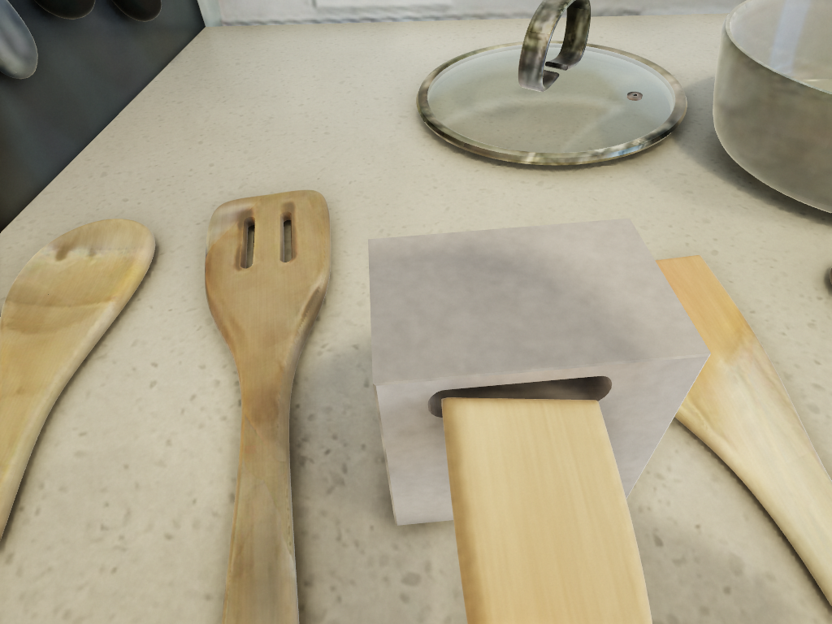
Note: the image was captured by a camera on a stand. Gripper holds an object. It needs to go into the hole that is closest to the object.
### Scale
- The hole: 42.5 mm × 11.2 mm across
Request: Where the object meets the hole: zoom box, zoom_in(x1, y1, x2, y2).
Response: zoom_in(410, 254, 780, 624)
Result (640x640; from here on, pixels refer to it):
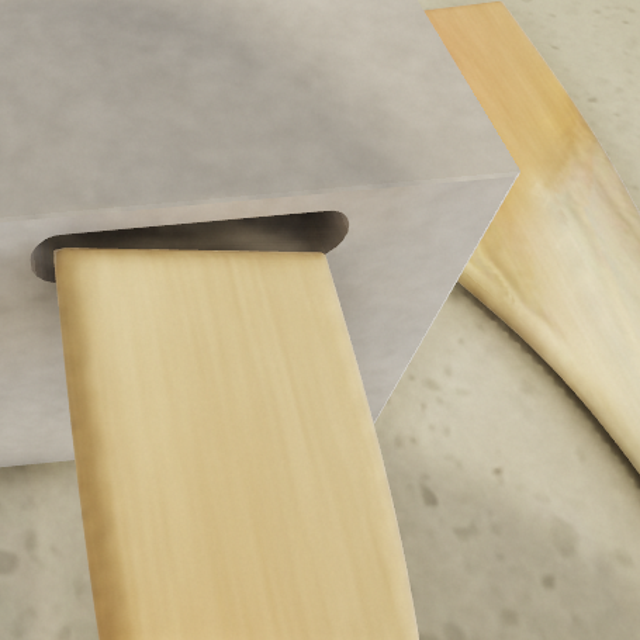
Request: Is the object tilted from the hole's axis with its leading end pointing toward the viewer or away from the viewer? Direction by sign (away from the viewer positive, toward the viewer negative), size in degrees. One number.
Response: -8
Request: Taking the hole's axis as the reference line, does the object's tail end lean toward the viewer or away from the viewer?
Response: away
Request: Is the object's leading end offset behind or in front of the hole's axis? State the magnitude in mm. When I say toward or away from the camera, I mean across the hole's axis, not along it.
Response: behind, 0.2 mm
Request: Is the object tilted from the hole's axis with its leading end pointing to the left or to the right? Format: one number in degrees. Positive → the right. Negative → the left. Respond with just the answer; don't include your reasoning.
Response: 2
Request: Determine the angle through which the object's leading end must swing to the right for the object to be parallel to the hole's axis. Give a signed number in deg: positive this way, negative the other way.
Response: -2
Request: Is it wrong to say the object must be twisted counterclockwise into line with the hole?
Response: No
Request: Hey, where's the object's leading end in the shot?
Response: (191, 252)
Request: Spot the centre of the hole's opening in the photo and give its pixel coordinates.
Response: (189, 247)
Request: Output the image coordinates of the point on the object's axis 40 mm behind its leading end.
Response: (266, 592)
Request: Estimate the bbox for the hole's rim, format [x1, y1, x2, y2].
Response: [29, 211, 348, 282]
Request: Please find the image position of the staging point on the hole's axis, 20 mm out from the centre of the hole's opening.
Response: (226, 389)
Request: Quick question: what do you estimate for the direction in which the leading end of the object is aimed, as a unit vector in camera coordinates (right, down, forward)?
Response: [-0.08, -0.81, 0.58]
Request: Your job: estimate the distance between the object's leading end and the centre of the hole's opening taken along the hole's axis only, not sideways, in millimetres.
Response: 0.7 mm
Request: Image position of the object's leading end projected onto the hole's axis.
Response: (190, 251)
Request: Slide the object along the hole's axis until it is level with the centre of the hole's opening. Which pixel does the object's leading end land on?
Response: (190, 248)
